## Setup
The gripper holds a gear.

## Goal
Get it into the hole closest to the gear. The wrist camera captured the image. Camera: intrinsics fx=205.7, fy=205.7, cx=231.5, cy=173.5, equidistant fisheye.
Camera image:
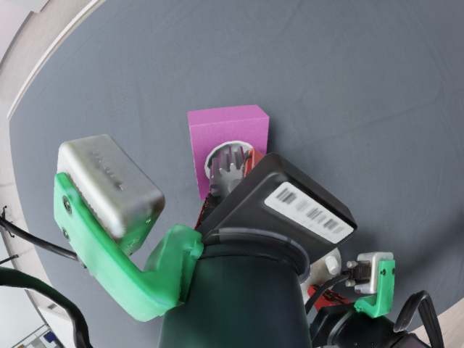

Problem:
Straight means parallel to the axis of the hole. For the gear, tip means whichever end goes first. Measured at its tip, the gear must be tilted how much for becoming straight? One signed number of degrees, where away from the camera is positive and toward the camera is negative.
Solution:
-5°
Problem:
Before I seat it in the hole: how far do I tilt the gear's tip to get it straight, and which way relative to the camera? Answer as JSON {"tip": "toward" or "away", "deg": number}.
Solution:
{"tip": "toward", "deg": 5}
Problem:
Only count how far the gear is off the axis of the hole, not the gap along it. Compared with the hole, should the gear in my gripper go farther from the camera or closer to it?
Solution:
It should go farther from the camera.
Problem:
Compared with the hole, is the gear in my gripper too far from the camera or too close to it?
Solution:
It's too close to the camera.
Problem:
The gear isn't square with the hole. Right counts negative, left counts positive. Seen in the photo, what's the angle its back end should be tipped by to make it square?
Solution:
-9°
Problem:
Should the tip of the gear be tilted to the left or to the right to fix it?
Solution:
The tip should be tilted to the left.
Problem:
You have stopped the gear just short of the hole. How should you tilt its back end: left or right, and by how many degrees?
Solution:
Right, 9°
